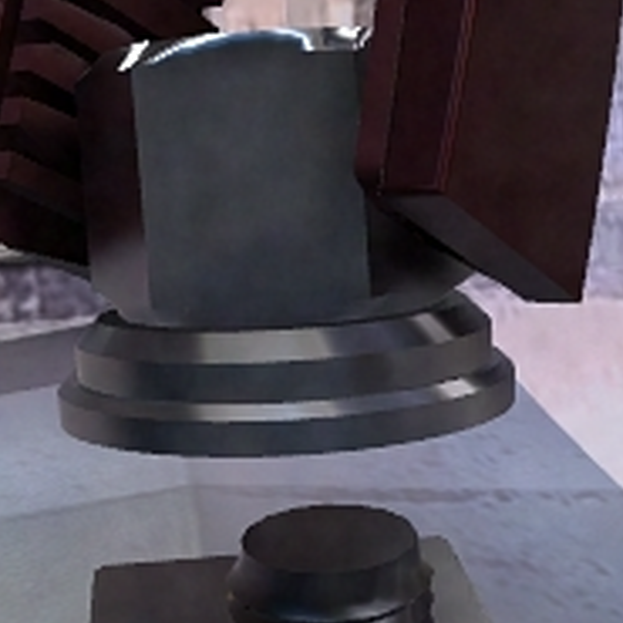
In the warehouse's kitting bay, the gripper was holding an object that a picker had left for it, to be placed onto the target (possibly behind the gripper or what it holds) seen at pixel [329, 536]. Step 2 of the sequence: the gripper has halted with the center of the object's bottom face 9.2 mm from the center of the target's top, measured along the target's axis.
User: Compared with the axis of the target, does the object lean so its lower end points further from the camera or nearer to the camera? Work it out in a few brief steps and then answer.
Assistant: If it were straight, the object would be seen about 73° from end-on
It's seen about 79° from end-on
Its rear end leans 79 - 73 = 6° further from the camera, so its lower end points nearer to the camera
Final answer: Nearer
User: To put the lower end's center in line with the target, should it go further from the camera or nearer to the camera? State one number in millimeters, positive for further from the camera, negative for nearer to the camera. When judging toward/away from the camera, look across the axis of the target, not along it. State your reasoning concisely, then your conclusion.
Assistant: Lower end at (287, 403), target at (329, 536)
Gap along the axis ≈ 9.2 mm
Pushed straight on, it lands at (294, 524)
Its miss has a component of 13.7 px further from the camera
Scale that way ≈ 5.41 px/mm
Offset = 13.7 / 5.41 = 2.5 mm
Final answer: -2.5
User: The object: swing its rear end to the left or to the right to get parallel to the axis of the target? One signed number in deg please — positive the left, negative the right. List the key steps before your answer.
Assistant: Lower end at (287, 403)
20 mm back along its center line: (268, 116)
If it were straight, that would be at (266, 117)
The difference has a component of 1.2 px to the right
At about 14.74 px/mm, that's 1.2 / 14.74 = 0.1 mm
Its rear end leans asin(0.1 / 20) = 0° that way
Final answer: 0
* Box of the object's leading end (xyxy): [61, 363, 515, 457]
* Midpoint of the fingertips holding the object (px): (244, 240)
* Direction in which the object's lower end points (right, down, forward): [0.09, 0.98, 0.17]
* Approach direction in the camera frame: [0.11, 0.96, 0.28]
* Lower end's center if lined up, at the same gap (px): (323, 412)
